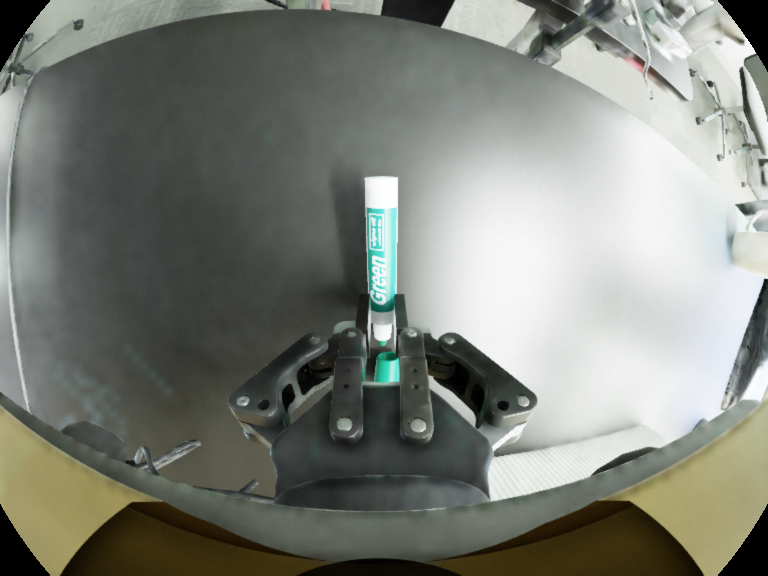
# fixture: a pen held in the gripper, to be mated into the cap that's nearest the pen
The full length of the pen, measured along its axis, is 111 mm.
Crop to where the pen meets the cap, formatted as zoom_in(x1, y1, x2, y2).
zoom_in(320, 270, 440, 390)
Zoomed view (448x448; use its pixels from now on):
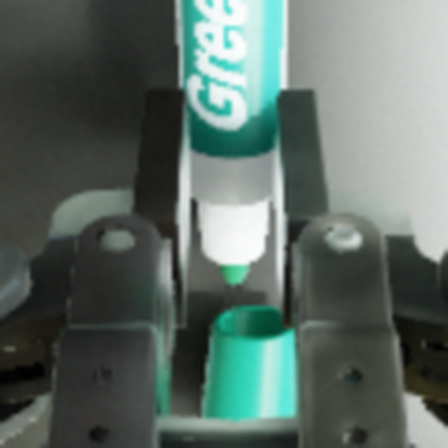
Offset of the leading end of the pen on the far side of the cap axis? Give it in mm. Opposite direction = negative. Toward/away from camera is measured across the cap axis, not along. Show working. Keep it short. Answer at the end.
Leading end at [233, 280], cap at [255, 322]
Gap along the axis ≈ 10.4 mm
Pushed straight in, it lands at [233, 330]
Its miss has a component of 7.8 px toward the camera
Scale that way ≈ 2.24 px/mm
Offset = 7.8 / 2.24 = 3.5 mm
So: -3.5
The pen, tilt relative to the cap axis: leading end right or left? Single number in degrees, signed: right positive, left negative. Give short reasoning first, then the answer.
Leading end at [233, 280]
50 mm back along its center line: [231, 30]
If it were straight, that would be at [234, 13]
The difference has a component of 2.1 px left
At about 5.89 px/mm, that's 2.1 / 5.89 = 0.4 mm
Its tail end leans asin(0.4 / 50) = 0° that way
So: 0
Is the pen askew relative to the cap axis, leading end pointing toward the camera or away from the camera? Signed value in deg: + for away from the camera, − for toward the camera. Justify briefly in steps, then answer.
If it were straight, the pen would be seen about 67° from end-on
It's seen about 55° from end-on
Its tail end leans 67 - 55 = 12° toward the camera, so its leading end points away from the camera
So: 12
